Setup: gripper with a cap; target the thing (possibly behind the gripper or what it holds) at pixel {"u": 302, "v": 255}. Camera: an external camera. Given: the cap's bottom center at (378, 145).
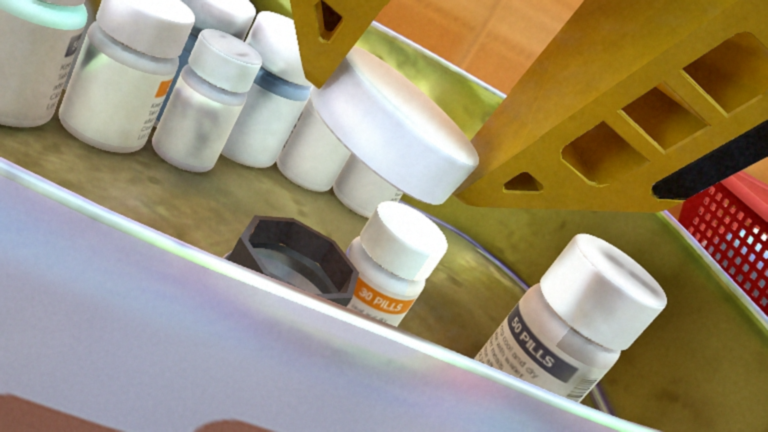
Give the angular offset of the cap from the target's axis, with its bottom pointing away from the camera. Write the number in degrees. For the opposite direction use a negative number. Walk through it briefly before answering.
Bottom at (378, 145)
10 mm back along its center line: (412, 105)
If it were straight, that would be at (404, 100)
The difference has a component of 0.9 px farther from the camera
At about 1.36 px/mm, that's 0.9 / 1.36 = 0.7 mm
Its upper end leans asin(0.7 / 10) = 4° that way, so its bottom points closer to the camera
So: -4

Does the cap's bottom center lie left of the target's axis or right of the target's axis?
Right

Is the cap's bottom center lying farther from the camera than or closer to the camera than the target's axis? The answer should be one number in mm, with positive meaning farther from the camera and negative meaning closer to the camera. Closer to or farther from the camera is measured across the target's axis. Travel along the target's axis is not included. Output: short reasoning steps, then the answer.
Bottom at (378, 145), target at (302, 255)
Gap along the axis ≈ 29.9 mm
Pushed straight on, it lands at (308, 262)
Its miss has a component of 3.2 px closer to the camera
Scale that way ≈ 2.41 px/mm
Offset = 3.2 / 2.41 = 1.3 mm
So: -1.3
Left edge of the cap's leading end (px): (310, 87)
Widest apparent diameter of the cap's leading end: 175 px
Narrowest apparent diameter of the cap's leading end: 45 px
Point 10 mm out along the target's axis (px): (324, 218)
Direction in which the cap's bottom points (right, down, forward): [-0.64, 0.70, 0.32]
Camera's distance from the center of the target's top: 14.4 cm
